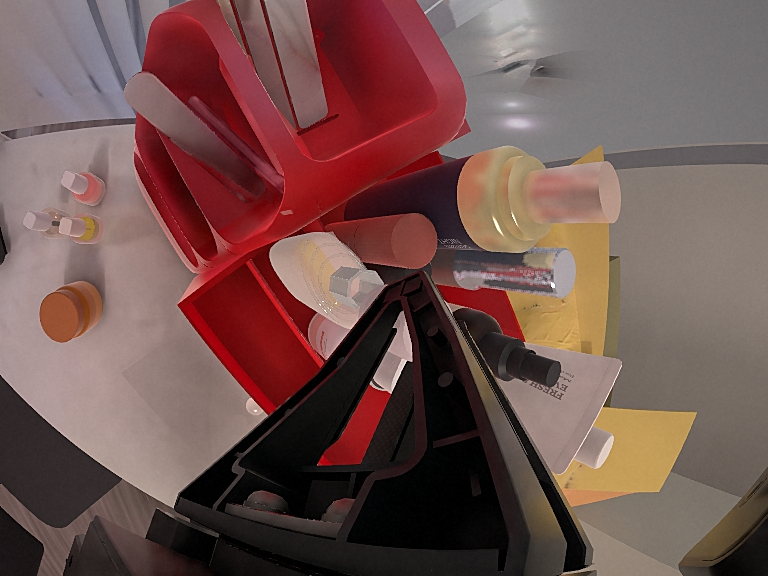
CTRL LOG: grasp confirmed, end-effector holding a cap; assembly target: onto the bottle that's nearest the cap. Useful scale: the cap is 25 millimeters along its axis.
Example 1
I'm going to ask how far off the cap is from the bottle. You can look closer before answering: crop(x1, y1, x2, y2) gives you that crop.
crop(300, 240, 420, 360)
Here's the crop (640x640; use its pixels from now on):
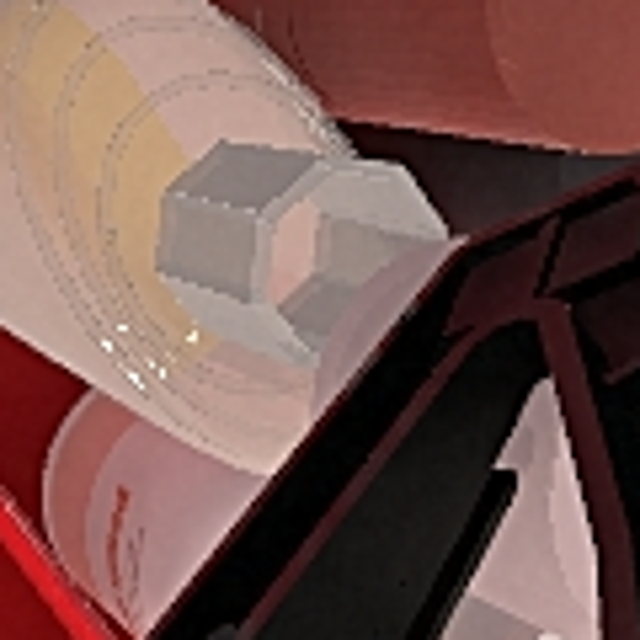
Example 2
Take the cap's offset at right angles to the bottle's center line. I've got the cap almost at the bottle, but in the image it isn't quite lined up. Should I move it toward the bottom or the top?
top
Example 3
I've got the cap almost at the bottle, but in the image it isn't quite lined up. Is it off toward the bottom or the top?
bottom
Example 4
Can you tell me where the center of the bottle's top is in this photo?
[350, 266]
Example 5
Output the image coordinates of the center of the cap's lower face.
[455, 401]
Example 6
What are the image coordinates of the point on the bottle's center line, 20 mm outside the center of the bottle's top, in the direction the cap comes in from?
[489, 304]
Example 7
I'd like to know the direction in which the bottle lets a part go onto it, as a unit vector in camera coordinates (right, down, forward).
[-0.49, -0.12, 0.87]
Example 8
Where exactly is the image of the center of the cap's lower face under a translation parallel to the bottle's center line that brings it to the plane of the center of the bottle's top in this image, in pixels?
[328, 352]
